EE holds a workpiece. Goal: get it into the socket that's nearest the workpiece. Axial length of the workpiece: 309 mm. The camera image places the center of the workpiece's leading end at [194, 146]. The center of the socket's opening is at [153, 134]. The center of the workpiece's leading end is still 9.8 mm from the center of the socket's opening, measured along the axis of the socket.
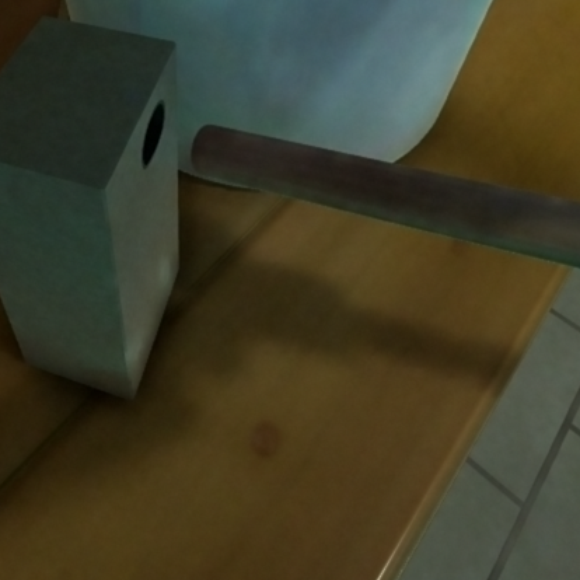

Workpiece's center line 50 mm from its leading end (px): [432, 198]
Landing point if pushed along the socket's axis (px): [153, 136]
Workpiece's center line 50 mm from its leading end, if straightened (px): [428, 203]
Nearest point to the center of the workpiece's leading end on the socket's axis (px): [194, 144]

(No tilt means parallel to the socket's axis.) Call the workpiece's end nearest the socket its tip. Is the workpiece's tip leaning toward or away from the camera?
It's leaning away from the camera.

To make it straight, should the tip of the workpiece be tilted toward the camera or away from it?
The tip should be tilted 4° toward the camera.

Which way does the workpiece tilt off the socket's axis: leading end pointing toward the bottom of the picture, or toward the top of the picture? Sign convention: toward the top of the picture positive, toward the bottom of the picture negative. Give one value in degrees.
-1
